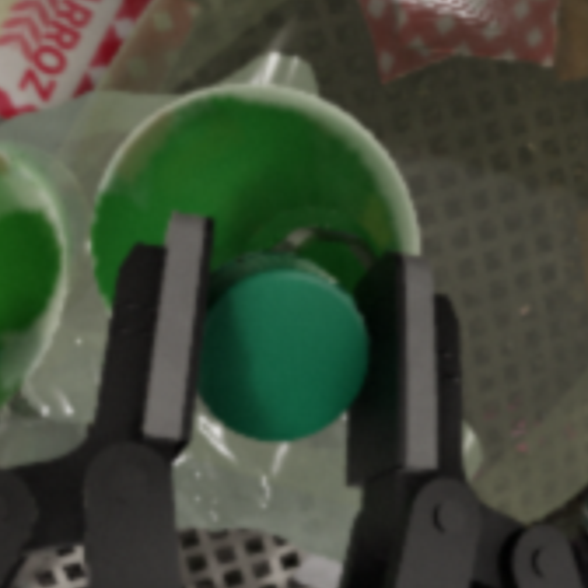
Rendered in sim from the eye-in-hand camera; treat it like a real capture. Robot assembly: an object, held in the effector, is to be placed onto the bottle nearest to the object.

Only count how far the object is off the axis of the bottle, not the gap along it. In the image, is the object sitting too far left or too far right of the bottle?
Left
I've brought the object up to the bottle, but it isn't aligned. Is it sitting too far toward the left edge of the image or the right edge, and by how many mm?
The left edge, 13.3 mm
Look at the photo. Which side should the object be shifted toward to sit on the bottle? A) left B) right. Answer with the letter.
B
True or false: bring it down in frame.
False
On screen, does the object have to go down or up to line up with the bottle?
Up
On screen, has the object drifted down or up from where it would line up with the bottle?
Down
